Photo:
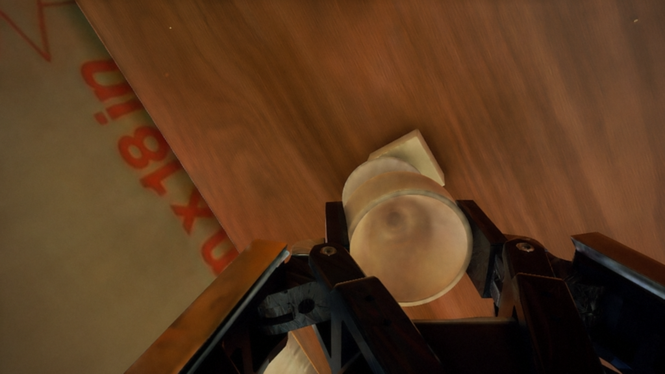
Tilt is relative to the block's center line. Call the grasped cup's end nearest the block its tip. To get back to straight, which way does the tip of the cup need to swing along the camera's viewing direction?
Toward the camera
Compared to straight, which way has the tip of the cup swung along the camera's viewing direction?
Away from the camera
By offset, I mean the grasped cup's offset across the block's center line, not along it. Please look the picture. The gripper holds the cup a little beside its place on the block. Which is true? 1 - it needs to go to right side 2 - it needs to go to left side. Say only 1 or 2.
1
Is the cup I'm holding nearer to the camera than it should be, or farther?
It's farther than it should be.
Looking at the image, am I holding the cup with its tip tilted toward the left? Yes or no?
Yes
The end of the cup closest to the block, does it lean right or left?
It leans left.
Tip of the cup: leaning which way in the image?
Left
